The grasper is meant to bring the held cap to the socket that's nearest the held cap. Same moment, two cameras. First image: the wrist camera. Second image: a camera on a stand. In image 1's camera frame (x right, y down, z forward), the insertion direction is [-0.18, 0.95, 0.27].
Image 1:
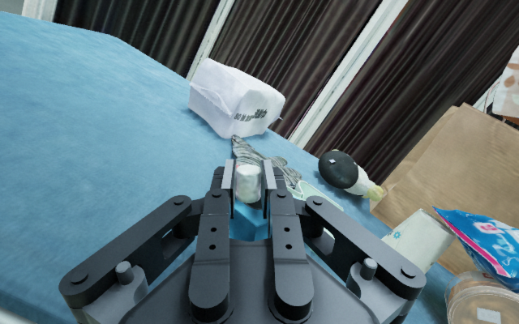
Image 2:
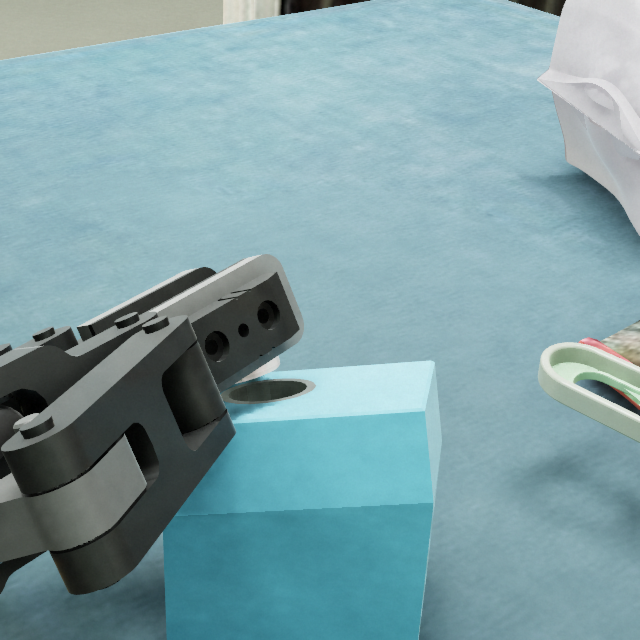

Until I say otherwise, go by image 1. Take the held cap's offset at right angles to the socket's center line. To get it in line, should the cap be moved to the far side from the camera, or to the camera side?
To the far side from the camera, 0.7 mm.
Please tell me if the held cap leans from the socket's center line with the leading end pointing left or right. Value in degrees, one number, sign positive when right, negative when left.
8
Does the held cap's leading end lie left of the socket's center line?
yes
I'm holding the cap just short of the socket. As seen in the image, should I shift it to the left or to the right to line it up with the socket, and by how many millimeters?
To the right, 7.5 mm
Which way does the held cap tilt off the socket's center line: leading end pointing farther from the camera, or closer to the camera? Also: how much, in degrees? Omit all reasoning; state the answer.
farther, 6°
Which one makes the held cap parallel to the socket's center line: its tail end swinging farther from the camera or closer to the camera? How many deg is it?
farther, 6°
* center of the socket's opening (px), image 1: (258, 202)
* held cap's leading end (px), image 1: (248, 197)
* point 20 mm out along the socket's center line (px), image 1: (263, 176)
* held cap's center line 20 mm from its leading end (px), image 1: (248, 171)
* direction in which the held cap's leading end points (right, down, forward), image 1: [-0.04, 0.93, 0.36]
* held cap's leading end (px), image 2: (245, 375)
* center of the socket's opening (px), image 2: (267, 390)
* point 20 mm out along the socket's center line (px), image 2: (257, 306)
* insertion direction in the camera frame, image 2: [0.11, 0.98, 0.18]
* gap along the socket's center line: 2.8 mm
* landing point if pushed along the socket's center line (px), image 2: (246, 387)
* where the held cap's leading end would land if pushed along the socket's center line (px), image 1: (247, 200)
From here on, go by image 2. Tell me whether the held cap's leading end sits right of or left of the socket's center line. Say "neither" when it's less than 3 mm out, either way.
left
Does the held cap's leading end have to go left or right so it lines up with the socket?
right
